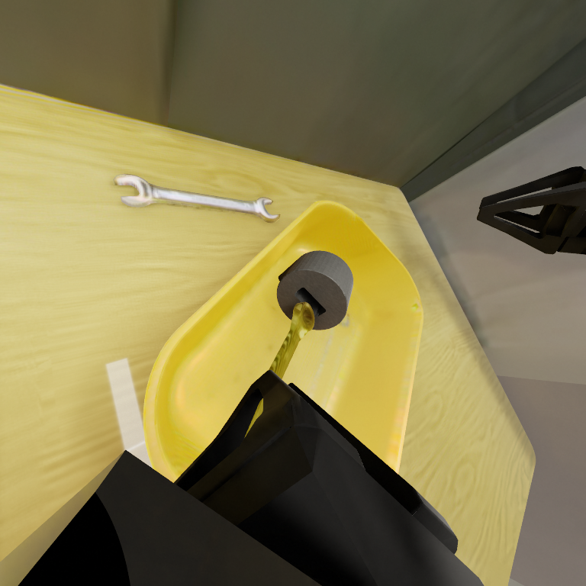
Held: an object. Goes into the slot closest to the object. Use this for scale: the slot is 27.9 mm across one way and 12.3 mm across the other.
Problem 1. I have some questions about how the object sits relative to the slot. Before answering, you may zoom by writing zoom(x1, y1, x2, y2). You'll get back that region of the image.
zoom(230, 270, 380, 420)
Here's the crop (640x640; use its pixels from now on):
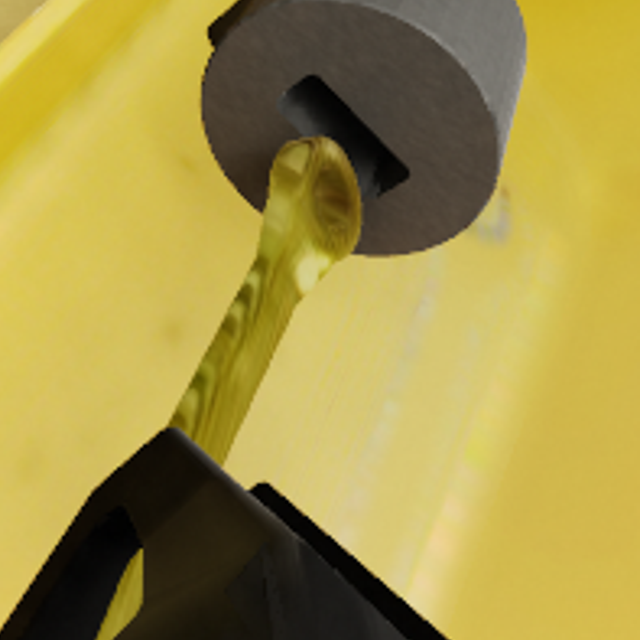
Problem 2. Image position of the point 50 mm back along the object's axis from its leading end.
[238, 361]
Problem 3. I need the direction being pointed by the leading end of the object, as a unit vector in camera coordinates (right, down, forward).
[0.35, -0.54, 0.77]
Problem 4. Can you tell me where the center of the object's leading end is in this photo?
[334, 162]
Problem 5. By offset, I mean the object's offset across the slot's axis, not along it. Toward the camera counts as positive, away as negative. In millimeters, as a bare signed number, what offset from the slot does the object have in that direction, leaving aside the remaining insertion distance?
-5.1
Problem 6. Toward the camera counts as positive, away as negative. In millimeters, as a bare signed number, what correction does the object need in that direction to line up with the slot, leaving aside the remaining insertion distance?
5.1
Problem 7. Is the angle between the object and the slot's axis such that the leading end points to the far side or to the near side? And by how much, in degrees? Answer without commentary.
Near side, 1°
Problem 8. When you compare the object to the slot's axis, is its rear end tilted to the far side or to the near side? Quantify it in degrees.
Far side, 1°
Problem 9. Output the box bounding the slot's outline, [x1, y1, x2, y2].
[270, 70, 414, 202]
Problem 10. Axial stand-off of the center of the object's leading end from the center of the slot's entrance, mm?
1.2 mm
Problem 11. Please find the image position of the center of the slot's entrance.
[342, 138]
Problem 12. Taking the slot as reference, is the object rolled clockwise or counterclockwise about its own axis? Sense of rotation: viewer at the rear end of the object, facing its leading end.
Clockwise
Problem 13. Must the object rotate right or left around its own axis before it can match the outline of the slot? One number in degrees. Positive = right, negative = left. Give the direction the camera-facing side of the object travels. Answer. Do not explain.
-20
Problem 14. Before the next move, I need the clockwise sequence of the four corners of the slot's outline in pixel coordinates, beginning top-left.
[270, 102], [313, 70], [414, 175], [368, 202]
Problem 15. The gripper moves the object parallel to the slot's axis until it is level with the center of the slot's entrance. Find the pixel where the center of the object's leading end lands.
[336, 159]
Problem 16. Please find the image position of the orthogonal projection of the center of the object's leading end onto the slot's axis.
[340, 142]
